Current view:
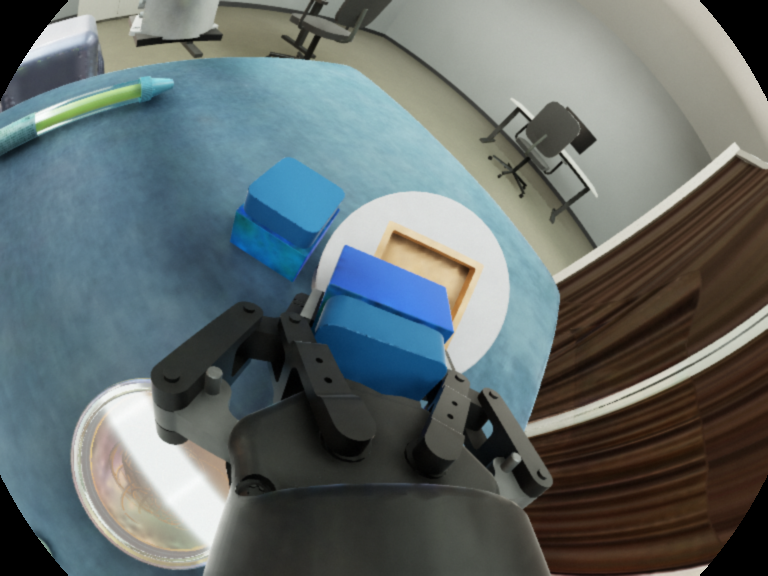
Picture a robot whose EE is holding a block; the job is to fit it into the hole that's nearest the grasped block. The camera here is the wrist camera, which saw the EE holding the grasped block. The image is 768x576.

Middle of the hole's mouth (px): (417, 291)
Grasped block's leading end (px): (375, 306)
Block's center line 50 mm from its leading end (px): (366, 371)
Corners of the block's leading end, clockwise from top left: (344, 243), (446, 287), (399, 354), (312, 322)
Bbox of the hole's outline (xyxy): [355, 229, 476, 351]
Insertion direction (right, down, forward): [-0.04, -0.06, 1.00]
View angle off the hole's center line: 10°
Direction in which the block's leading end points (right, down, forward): [0.06, -0.57, 0.82]
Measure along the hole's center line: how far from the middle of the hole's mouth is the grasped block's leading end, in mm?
Hard to tell from nearly end-on: roughly 11 to 31 mm. A look from the side would settle it.
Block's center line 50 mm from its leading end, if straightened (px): (376, 321)
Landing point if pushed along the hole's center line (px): (374, 302)
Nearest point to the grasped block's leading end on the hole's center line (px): (422, 294)
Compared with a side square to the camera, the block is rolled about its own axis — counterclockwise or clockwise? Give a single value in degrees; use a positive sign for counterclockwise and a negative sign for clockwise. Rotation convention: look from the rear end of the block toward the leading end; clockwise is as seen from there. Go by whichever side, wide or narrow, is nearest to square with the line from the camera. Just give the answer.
-17
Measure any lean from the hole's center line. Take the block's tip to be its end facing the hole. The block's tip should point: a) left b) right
a
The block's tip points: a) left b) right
b
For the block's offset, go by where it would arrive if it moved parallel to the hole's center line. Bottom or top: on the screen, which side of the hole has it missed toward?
bottom
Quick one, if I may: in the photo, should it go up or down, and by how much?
Up, 7.1 mm
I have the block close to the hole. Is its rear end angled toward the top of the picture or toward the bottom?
Bottom
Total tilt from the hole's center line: 32°
